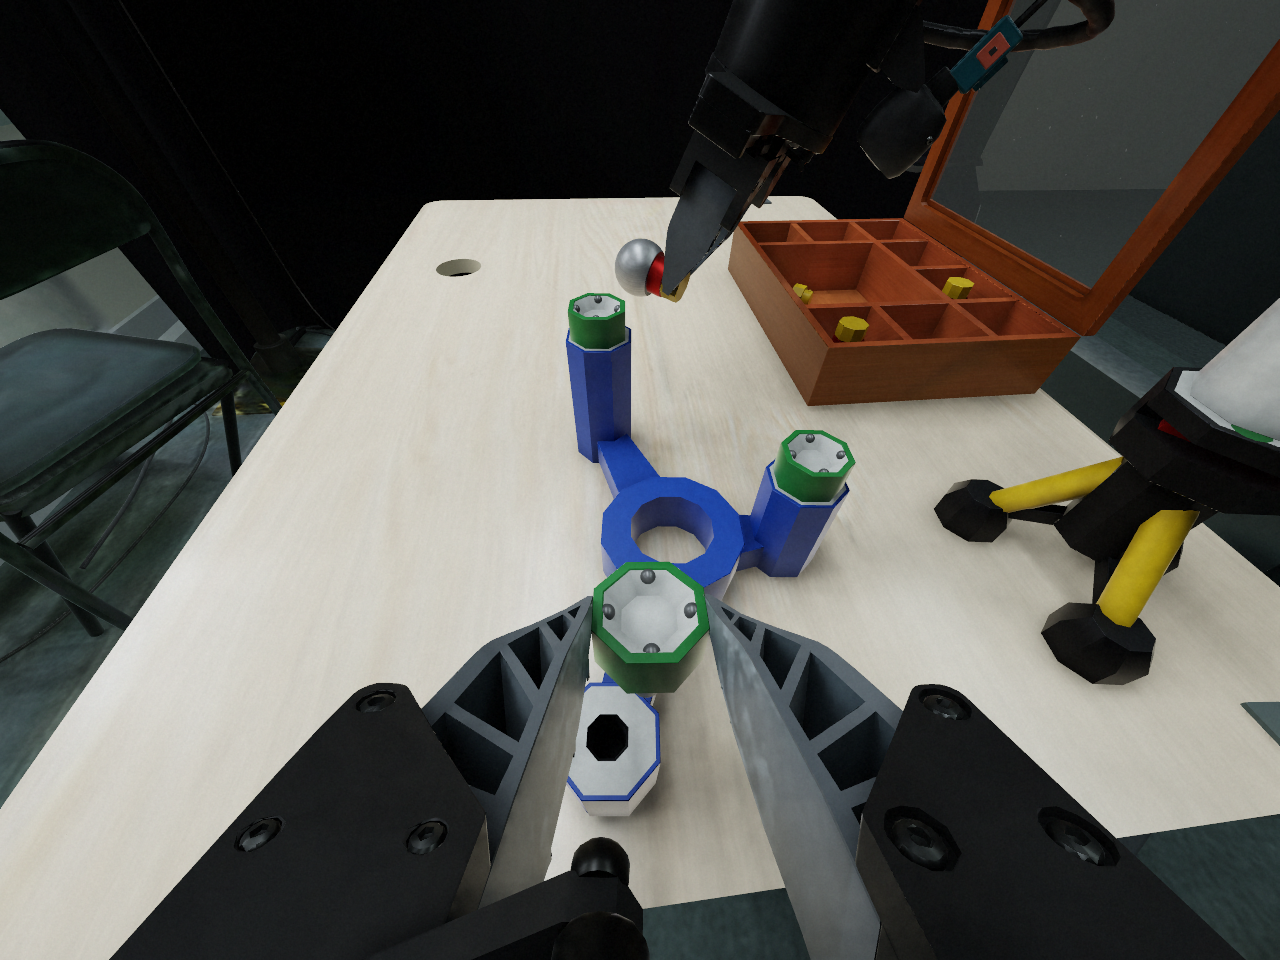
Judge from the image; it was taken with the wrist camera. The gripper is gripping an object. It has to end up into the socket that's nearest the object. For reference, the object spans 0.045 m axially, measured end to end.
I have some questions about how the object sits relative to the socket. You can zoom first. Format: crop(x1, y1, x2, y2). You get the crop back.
crop(540, 620, 730, 810)
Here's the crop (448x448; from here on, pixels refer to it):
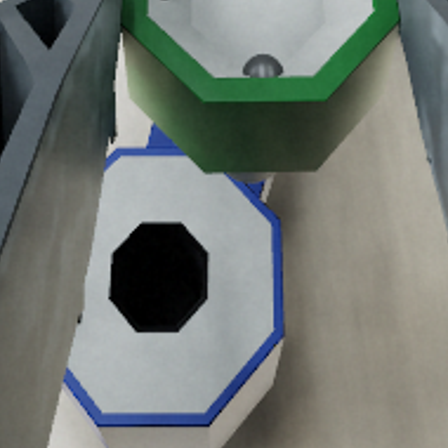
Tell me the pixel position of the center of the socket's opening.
(159, 275)
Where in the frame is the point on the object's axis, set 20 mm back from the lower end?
(253, 79)
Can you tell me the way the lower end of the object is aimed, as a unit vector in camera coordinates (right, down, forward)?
[-0.01, 0.74, 0.67]
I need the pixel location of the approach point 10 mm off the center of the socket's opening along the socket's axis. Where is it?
(156, 257)
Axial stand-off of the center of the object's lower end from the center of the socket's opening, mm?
Can't tell exactly from nearly end-on: roughly 17 to 35 mm. A look from the side would settle it.
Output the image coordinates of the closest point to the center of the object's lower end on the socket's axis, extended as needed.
(153, 238)
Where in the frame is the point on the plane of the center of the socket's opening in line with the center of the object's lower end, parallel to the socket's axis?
(246, 191)
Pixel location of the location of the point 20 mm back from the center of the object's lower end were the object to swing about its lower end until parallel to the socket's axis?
(254, 93)
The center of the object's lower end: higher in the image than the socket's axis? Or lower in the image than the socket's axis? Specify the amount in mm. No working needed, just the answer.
11.5 mm higher
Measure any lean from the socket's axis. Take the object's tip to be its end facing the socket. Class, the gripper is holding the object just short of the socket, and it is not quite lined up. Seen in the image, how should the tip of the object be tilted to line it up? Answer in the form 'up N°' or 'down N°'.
up 5°
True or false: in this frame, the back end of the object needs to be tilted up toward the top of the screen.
False
